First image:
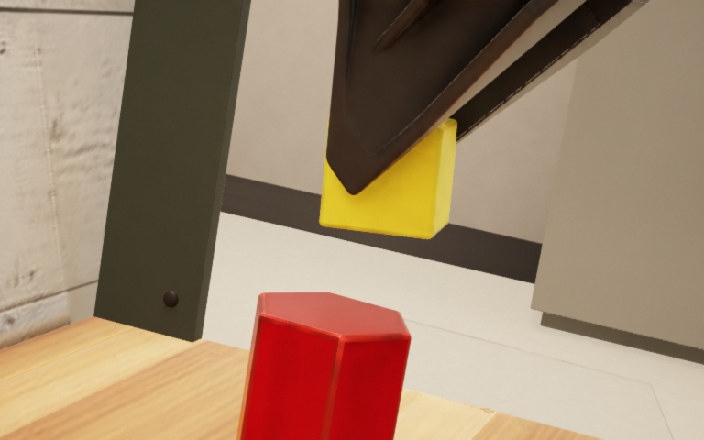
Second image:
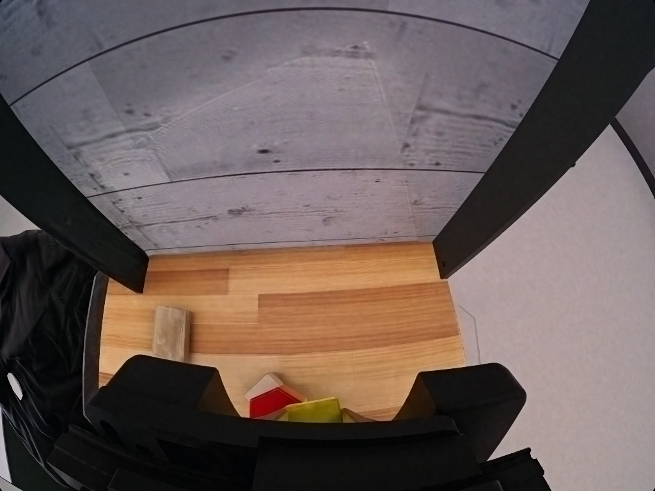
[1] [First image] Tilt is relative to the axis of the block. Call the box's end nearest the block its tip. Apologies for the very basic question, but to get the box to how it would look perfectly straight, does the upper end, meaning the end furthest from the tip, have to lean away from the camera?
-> No

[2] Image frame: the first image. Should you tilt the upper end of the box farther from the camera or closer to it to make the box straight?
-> closer

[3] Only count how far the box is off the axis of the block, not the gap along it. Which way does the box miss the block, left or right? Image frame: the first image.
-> right

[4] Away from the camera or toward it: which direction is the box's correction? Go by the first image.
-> Toward the camera.

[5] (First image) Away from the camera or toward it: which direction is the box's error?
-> Away from the camera.

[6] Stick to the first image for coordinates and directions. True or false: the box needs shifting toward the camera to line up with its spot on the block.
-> True

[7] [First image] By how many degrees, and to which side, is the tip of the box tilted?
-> 4° to the right
